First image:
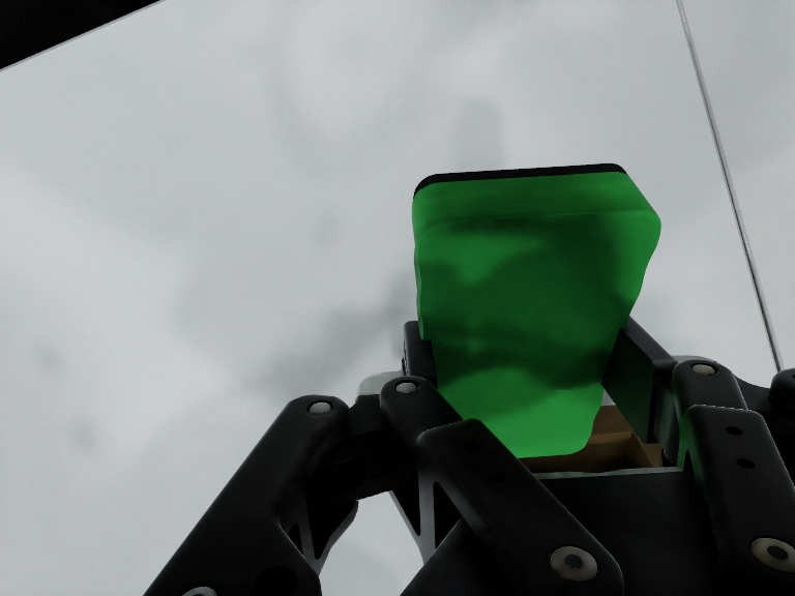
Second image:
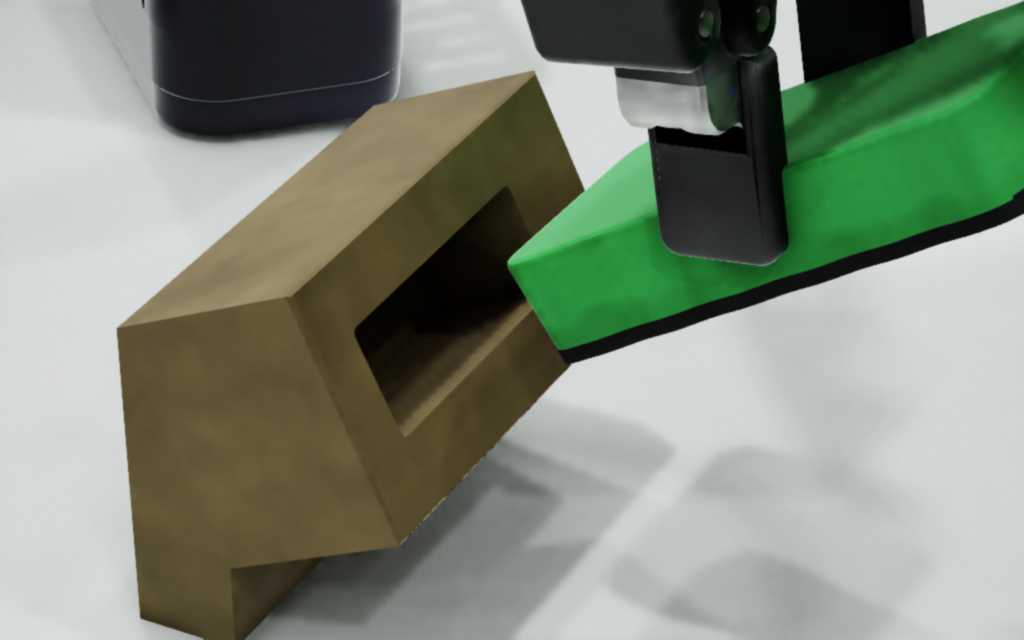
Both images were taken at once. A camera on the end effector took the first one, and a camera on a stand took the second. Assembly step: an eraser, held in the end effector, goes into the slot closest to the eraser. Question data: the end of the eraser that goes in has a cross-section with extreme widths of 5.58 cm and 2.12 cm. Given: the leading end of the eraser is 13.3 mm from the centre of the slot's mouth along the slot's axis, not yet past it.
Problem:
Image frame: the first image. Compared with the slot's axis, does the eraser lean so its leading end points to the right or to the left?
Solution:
Left

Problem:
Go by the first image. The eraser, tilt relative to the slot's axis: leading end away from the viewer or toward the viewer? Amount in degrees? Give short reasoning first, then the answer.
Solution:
Leading end at (499, 433)
50 mm back along its center line: (512, 341)
If it were straight, that would be at (506, 326)
The difference has a component of 13.3 px toward the viewer
At about 2.15 px/mm, that's 13.3 / 2.15 = 6.2 mm
Its back end leans asin(6.2 / 50) = 7° that way, so its leading end points away from the viewer
So: 7° away

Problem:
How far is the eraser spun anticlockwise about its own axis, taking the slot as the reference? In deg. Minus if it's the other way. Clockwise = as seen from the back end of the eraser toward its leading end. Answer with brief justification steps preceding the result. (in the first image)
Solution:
Across its leading end, its midline runs from (431, 438) to (567, 429)
Matched to the slot, that would run from (431, 440) to (567, 427)
So it's rolled about 2° clockwise
So: -2

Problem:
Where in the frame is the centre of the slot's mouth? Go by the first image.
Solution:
(570, 461)

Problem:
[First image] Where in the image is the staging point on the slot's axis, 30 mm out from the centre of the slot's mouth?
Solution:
(580, 405)

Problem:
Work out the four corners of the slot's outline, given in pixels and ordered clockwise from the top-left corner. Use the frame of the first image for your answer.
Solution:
(487, 445), (634, 430), (659, 479), (499, 495)

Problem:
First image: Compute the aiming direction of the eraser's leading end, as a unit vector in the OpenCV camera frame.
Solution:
[0.05, 0.72, 0.70]

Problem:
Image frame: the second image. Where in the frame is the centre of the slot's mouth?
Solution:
(456, 308)

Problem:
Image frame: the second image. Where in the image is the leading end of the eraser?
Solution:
(593, 255)

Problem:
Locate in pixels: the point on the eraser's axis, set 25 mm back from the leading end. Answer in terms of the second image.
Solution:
(699, 218)

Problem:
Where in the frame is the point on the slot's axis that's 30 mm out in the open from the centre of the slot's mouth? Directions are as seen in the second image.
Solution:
(594, 284)

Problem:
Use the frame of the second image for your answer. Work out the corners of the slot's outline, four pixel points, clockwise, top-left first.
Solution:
(352, 330), (507, 183), (553, 288), (402, 441)

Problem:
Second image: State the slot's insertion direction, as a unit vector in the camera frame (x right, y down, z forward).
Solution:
[-0.80, 0.14, 0.59]

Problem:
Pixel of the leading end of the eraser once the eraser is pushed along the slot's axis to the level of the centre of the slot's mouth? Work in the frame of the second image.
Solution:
(533, 266)

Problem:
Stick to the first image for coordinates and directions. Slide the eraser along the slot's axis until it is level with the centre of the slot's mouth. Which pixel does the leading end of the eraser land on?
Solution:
(498, 457)
